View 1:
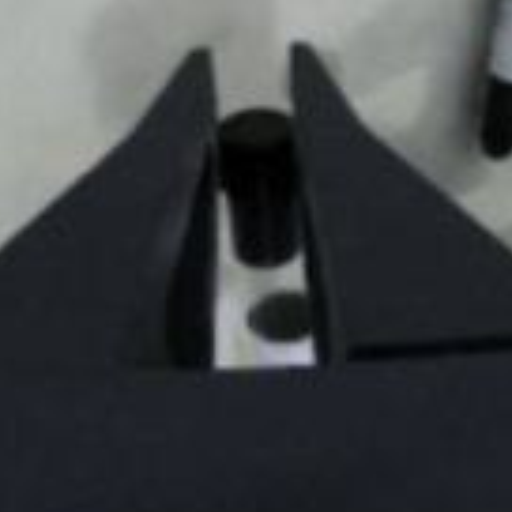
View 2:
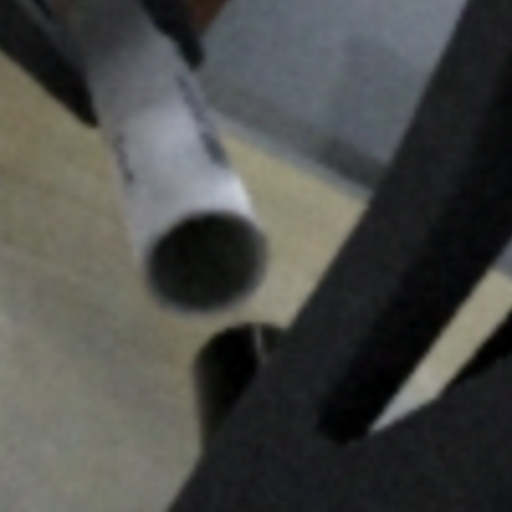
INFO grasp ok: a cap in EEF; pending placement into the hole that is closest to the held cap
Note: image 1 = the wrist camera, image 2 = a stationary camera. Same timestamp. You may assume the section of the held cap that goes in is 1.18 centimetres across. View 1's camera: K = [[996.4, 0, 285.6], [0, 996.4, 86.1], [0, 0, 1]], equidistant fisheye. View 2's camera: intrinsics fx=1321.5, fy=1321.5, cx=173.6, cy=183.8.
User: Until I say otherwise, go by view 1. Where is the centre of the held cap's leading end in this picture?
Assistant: (267, 249)

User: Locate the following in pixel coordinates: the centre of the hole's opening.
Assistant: (286, 315)

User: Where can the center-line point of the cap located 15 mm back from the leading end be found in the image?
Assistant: (260, 174)

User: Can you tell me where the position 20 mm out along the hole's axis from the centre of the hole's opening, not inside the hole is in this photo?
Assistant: (277, 231)

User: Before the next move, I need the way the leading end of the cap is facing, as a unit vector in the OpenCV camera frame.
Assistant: [0.07, 0.88, 0.46]

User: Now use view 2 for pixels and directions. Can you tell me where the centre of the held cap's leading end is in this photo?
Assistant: (249, 367)

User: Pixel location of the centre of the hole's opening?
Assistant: (205, 265)

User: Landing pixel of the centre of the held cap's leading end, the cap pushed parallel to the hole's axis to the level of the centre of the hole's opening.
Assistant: (216, 277)

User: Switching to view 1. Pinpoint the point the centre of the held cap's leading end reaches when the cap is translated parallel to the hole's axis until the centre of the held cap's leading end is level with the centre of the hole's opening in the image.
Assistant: (274, 316)

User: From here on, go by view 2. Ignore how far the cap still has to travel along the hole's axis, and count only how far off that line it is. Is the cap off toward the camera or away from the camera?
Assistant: away from the camera

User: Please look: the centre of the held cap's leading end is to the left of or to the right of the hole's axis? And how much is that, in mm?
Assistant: right, 0.7 mm

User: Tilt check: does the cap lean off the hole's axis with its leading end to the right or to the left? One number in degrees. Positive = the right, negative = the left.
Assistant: 5.4

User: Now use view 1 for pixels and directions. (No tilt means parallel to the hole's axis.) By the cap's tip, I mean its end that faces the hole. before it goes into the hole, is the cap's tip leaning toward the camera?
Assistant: yes
